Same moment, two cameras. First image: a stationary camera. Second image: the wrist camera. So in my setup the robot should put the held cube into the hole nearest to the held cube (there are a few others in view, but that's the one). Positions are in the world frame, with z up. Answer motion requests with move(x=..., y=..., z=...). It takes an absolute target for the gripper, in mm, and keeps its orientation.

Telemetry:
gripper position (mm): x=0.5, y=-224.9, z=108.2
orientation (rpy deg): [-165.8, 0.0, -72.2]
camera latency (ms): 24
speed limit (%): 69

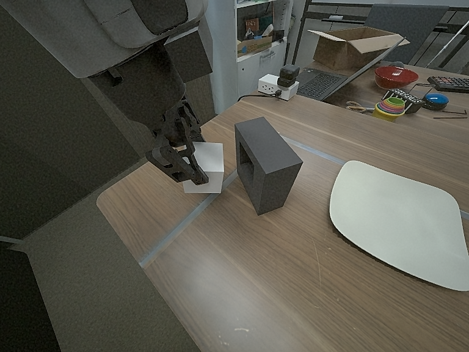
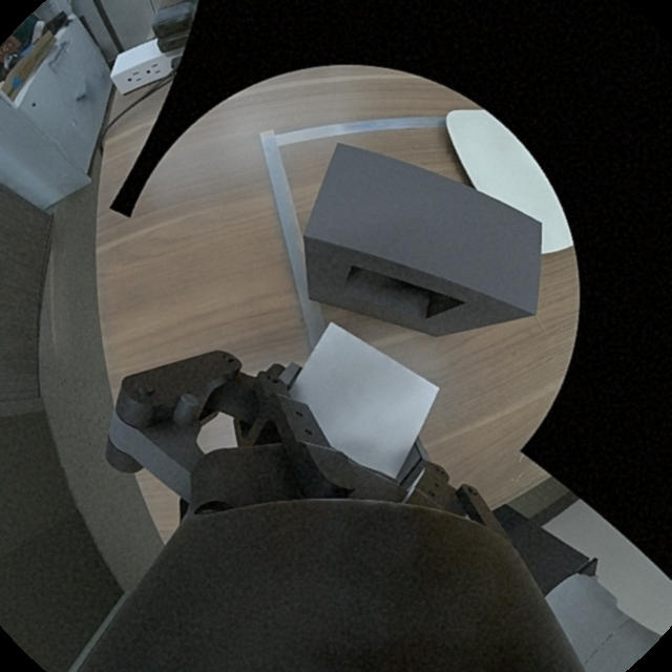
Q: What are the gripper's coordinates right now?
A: x=0.5, y=-224.9, z=108.2
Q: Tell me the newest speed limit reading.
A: 69%
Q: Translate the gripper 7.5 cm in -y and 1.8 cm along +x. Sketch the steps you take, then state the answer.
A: Now at x=0.5, y=-224.9, z=108.2
Move by x=18.0, y=-75.0, z=0.0
x: 0.5 + 18.0 = 18.5
y: -224.9 - 75.0 = -299.9
z: 108.2 + 0.0 = 108.2
So: move(x=18.5, y=-299.9, z=108.2)
